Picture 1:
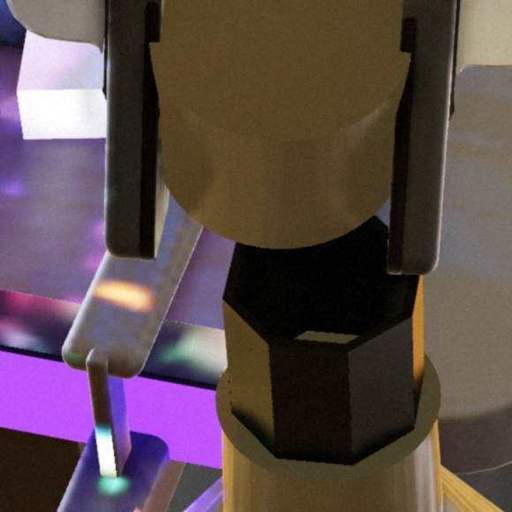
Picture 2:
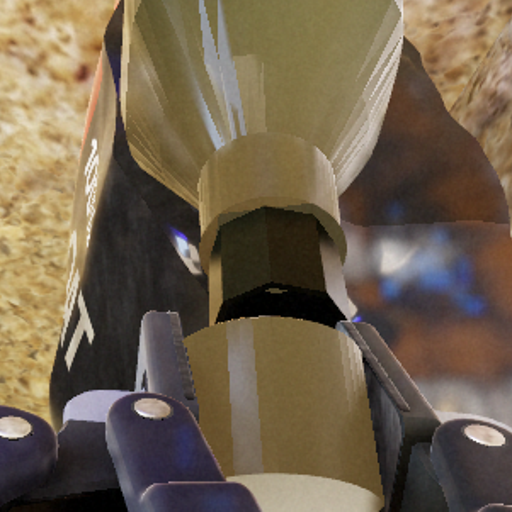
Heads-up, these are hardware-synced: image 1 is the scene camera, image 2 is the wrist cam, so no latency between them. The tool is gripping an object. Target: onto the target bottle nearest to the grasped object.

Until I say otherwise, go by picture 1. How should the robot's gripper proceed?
Tilt the object's back end 2 degrees left and 14 degrees away from the camera, pivoting on its leading end. Move the object 4.6 mm right and 9.3 mm toward the camera. Then guide it straight on.
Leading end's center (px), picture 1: x=280, y=143
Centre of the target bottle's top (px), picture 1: x=323, y=279
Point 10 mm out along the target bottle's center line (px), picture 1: x=321, y=224
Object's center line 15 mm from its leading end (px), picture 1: x=281, y=77
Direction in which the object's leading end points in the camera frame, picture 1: [-0.06, 0.48, 0.87]
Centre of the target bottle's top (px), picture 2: x=280, y=332
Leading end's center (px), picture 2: x=263, y=361
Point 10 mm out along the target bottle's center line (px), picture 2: x=283, y=372
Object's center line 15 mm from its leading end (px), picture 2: x=270, y=445
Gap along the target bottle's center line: 15.7 mm
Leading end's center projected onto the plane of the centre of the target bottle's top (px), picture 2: x=259, y=296
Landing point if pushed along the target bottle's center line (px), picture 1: x=285, y=230

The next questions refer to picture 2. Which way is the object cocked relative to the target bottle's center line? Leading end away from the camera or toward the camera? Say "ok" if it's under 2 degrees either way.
Toward
